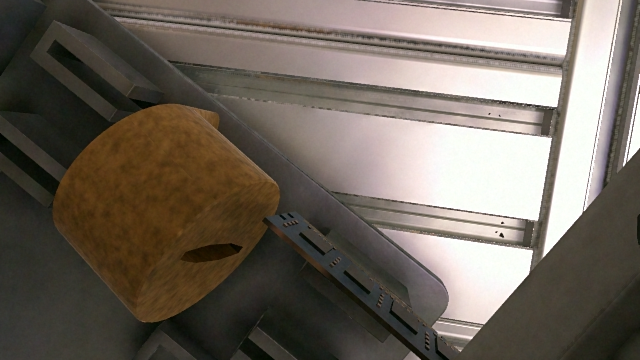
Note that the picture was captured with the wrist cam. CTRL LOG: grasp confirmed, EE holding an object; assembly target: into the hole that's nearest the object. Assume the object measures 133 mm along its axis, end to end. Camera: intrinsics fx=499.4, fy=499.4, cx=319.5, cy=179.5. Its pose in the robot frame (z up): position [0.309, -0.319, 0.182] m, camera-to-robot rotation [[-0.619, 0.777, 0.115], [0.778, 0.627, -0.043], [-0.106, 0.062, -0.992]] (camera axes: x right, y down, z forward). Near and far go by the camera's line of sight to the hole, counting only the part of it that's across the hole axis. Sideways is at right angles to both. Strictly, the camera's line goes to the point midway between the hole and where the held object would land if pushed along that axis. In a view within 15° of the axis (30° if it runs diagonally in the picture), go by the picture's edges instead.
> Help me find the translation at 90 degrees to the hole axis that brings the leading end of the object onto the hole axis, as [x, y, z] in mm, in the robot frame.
[21.2, 0.3, -1.2]
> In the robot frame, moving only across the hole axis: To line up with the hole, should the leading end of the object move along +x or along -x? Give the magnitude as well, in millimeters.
+x, 21.2 mm
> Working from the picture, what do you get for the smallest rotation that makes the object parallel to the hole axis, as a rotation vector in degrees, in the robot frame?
[7, 0, 0]
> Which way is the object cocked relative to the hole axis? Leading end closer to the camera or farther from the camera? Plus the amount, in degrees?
Closer, 6 degrees
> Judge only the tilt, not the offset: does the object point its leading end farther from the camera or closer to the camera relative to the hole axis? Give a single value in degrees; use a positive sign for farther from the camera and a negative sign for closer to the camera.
-6
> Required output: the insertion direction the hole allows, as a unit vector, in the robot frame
[0.00, -0.97, -0.24]
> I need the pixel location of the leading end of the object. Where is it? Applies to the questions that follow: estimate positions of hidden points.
(280, 215)
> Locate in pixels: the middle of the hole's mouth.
(214, 252)
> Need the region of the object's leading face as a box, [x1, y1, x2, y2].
[261, 211, 295, 221]
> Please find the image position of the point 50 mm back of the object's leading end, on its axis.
(425, 340)
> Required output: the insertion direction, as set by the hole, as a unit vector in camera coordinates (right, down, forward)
[-0.73, -0.62, 0.28]
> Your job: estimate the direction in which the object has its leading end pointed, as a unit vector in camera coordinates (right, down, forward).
[-0.76, -0.63, 0.17]
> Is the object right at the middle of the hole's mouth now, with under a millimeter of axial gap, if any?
No
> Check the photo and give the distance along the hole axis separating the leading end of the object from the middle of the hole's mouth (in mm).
8.9 mm
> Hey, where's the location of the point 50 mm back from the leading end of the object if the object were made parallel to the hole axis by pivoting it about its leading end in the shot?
(424, 346)
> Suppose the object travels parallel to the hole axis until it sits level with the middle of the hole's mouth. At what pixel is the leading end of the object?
(257, 195)
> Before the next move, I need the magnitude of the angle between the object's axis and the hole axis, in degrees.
7 degrees
